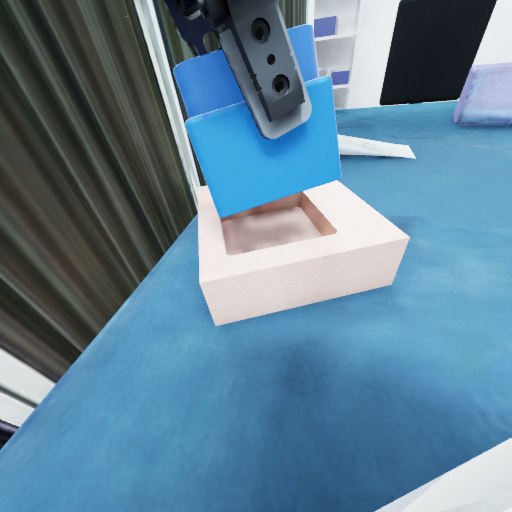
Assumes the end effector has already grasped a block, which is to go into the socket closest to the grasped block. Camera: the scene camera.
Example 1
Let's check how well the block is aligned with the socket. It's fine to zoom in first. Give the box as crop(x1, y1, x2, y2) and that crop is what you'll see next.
crop(140, 60, 390, 310)
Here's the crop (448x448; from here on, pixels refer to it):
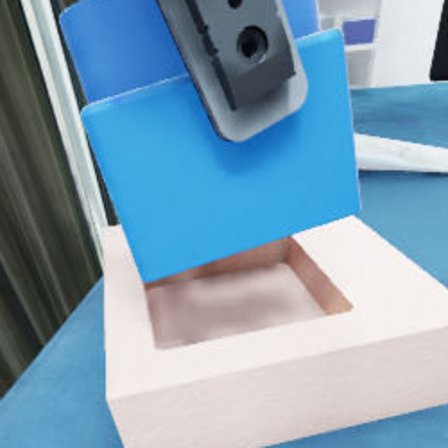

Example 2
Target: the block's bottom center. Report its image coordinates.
x=229, y=228

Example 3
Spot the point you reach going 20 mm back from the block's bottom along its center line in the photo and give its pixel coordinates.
x=213, y=166

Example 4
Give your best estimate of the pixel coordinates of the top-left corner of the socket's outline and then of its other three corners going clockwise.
x=138, y=257, x=286, y=229, x=357, y=310, x=154, y=352

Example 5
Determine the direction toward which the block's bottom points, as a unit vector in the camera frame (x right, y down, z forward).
[0.27, 0.85, 0.46]

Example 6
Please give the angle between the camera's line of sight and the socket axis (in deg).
60°

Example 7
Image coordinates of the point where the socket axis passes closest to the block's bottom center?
x=228, y=228

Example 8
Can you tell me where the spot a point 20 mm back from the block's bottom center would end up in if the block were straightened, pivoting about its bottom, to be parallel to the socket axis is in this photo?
x=224, y=166

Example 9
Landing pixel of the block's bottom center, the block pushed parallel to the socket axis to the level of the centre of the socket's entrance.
x=233, y=279

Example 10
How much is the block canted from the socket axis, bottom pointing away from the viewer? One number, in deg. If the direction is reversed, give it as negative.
-11

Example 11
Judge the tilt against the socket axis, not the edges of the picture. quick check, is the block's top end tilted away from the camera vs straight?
yes

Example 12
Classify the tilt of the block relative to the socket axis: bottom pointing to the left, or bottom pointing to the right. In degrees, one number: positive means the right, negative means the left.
10

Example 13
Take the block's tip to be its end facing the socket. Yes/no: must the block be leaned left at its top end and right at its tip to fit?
no

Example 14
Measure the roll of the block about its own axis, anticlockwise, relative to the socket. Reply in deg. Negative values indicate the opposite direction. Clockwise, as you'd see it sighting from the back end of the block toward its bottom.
1

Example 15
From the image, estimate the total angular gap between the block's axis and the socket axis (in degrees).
15°
